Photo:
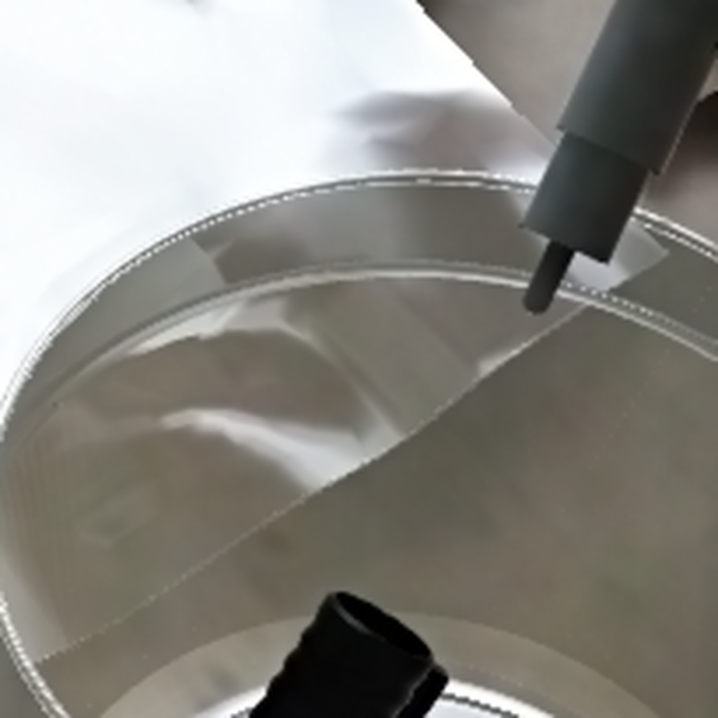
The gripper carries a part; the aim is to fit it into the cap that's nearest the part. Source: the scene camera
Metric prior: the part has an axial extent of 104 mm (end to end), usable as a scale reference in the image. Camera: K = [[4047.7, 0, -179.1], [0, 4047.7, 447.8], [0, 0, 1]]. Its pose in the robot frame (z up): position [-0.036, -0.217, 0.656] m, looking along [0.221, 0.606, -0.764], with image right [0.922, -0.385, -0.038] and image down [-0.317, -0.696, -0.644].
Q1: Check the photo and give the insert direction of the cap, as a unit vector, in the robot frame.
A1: [-0.67, -0.23, -0.70]
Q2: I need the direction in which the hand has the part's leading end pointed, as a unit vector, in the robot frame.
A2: [-0.64, -0.40, -0.65]
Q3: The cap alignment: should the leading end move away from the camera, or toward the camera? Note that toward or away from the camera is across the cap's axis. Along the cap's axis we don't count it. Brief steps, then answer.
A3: Leading end at (530, 313), cap at (383, 625)
Gap along the axis ≈ 34.2 mm
Pushed straight in, it lands at (337, 607)
Its miss has a component of 10.4 px toward the camera
Scale that way ≈ 2.18 px/mm
Offset = 10.4 / 2.18 = 4.8 mm
Answer: away
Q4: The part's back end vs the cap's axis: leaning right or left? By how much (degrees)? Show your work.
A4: Leading end at (530, 313)
30 mm back along its center line: (668, 24)
If it were straight, that would be at (707, 45)
The difference has a component of 44.5 px left
At about 10.76 px/mm, that's 44.5 / 10.76 = 4.1 mm
Its back end leans asin(4.1 / 30) = 8° that way, so its leading end points right
Answer: left, 8°
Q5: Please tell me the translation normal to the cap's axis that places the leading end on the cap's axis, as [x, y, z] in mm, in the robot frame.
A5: [4.9, -0.9, -4.4]
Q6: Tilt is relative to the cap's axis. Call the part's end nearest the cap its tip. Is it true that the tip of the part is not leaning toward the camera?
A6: No
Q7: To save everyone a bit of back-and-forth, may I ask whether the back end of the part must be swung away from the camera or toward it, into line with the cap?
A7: Toward
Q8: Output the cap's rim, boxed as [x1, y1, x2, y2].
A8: [336, 593, 429, 657]
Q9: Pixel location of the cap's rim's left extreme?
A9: (336, 594)
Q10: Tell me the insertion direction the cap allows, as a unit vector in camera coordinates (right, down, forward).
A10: [-0.51, 0.83, 0.25]
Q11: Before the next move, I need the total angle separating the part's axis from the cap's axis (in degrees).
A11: 10°
